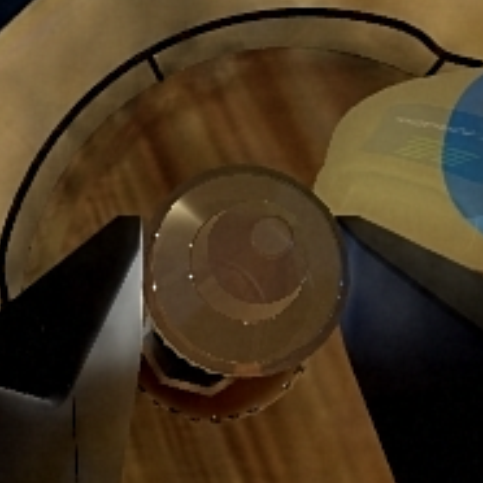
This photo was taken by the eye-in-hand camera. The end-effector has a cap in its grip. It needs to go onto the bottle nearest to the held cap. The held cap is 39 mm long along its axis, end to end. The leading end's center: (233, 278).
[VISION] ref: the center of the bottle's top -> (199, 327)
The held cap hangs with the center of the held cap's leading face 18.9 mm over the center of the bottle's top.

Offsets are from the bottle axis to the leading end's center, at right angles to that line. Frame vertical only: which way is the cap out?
Toward the top
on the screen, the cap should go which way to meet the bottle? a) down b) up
a
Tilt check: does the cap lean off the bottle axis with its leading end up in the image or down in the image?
Down
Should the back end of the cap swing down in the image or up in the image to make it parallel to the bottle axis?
Down
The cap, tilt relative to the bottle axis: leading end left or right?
Left
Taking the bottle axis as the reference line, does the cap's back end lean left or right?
Right
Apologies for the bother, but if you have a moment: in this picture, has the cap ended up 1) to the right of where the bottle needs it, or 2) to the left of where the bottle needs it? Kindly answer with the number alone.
1
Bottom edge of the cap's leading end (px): (236, 377)
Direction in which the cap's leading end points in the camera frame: [-0.03, 0.30, 0.95]
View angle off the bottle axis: 7°
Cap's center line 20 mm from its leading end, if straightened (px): (230, 282)
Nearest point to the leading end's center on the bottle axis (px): (190, 338)
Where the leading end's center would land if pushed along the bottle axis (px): (236, 276)
